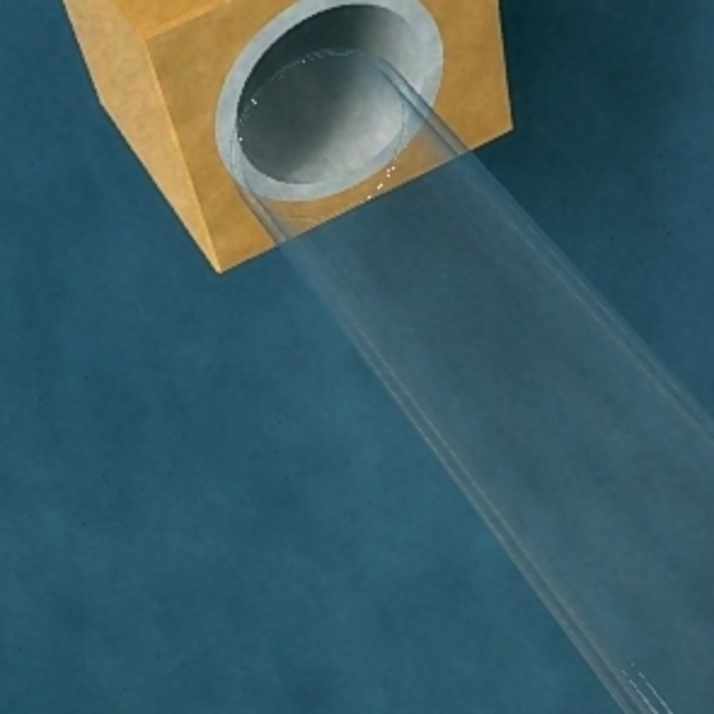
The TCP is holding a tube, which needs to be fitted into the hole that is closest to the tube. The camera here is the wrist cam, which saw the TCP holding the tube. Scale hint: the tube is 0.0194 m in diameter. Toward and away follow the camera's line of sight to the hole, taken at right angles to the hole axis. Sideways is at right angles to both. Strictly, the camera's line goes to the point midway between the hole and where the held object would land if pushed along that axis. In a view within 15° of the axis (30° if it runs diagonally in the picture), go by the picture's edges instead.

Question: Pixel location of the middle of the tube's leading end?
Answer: (321, 137)

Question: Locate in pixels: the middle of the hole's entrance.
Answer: (332, 97)

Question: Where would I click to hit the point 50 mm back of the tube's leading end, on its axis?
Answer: (584, 455)

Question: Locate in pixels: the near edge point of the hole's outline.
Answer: (283, 33)

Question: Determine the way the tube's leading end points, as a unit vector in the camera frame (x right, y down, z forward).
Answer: [-0.48, -0.64, 0.60]

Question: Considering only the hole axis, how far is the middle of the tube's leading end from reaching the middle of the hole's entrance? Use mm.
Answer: 5.5 mm

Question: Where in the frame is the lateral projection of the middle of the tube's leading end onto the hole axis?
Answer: (357, 129)

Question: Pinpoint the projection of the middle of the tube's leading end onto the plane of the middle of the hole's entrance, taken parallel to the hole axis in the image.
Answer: (296, 104)

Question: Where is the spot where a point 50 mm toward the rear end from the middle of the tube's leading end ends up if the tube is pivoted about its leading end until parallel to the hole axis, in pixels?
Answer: (597, 490)

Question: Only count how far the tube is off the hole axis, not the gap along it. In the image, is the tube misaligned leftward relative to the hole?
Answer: Yes

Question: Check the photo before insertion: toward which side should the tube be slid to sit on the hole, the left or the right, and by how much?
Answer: The right, 3.3 mm

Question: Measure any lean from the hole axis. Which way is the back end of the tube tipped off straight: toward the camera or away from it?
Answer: The back end is tipped toward the camera.

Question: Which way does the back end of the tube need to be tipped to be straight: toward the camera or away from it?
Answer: The back end needs to be tipped away from the camera.

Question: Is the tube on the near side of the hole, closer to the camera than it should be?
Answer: Yes

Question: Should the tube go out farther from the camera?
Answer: Yes
